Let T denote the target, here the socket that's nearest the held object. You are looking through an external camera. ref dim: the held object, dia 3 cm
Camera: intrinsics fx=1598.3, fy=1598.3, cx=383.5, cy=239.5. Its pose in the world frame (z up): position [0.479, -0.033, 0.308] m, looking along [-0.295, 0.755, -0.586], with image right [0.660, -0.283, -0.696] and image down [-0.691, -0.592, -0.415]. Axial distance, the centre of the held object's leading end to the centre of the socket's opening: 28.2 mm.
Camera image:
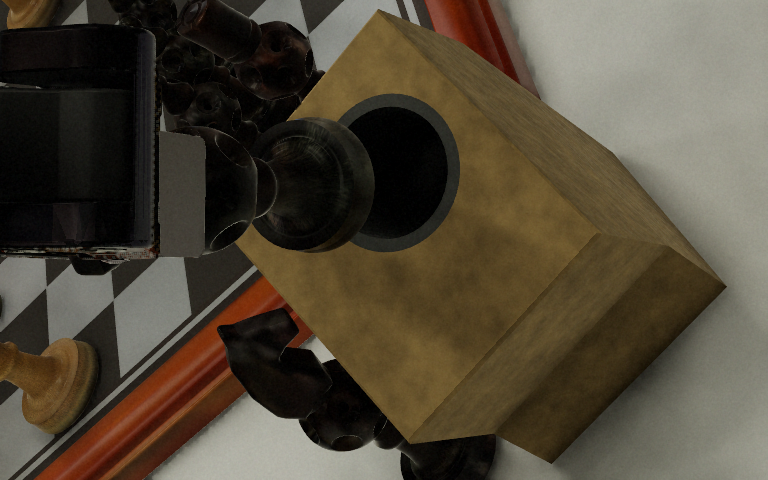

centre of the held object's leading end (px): (316, 185)
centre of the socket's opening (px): (387, 172)
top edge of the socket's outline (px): (400, 107)
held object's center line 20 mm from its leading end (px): (270, 185)
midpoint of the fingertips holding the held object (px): (146, 197)
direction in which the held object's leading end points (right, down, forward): [0.45, -0.03, 0.89]
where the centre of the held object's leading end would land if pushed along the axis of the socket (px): (375, 195)
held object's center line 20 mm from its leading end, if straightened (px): (269, 176)
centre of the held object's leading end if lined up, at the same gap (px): (329, 160)

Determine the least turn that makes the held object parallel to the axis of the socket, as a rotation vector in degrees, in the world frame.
[-4, 3, 2]

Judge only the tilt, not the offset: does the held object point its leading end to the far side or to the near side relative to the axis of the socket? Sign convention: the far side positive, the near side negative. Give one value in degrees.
1

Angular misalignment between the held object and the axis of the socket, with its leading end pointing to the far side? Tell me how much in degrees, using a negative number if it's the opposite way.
1

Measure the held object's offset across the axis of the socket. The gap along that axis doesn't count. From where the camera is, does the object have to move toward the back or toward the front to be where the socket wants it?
front

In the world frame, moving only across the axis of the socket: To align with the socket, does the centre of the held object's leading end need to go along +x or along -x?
+x

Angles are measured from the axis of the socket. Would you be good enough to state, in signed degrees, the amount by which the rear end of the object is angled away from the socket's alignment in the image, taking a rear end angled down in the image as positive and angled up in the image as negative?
+5°

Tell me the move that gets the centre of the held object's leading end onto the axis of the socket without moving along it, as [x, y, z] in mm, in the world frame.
[5.9, 1.5, 0.9]

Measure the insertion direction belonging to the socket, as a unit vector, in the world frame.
[0.00, 0.51, -0.86]
